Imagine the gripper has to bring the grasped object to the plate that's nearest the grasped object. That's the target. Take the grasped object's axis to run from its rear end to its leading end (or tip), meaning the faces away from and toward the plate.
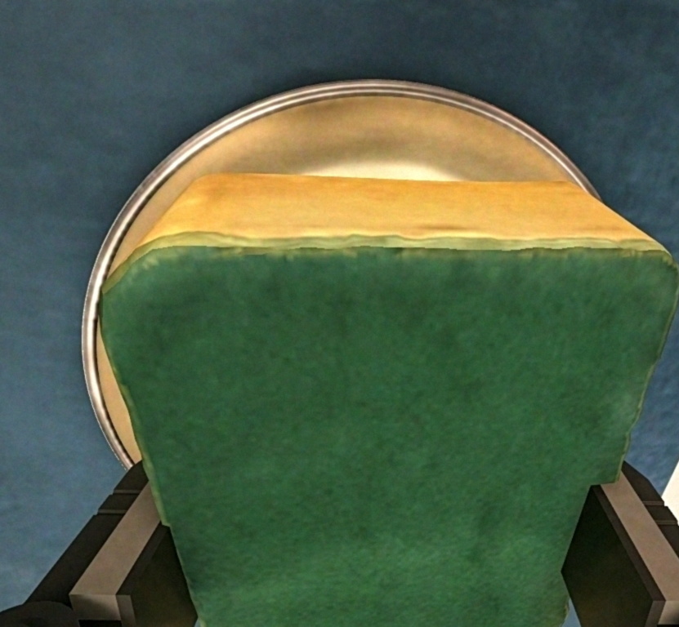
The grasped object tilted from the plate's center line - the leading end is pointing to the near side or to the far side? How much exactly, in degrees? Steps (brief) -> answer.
If it were straight, the grasped object would be seen about 37° from end-on
It's seen about 44° from end-on
Its rear end leans 44 - 37 = 7° to the far side, so its leading end points to the near side
Answer: near side, 7°

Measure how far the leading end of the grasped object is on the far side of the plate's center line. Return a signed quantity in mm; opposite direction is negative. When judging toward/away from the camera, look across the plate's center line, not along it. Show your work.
Leading end at [386, 433], plate at [385, 378]
Gap along the axis ≈ 23.8 mm
Pushed straight in, it lands at [375, 376]
Its miss has a component of 3.6 px to the near side
Scale that way ≈ 3.35 px/mm
Offset = 3.6 / 3.35 = 1.1 mm
Answer: -1.1

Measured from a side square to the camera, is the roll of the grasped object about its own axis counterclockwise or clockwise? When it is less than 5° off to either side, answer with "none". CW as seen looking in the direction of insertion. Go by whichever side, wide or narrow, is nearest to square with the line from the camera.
clockwise

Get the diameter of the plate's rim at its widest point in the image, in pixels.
532 px

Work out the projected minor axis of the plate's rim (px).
465 px

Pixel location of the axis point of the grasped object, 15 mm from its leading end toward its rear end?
[396, 490]

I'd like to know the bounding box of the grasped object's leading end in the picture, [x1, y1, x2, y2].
[163, 164, 601, 604]

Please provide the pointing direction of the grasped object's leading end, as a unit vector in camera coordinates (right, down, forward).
[-0.18, -0.49, 0.85]

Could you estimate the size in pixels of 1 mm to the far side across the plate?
3.3

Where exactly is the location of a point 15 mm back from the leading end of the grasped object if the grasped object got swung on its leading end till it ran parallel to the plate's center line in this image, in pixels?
[395, 483]
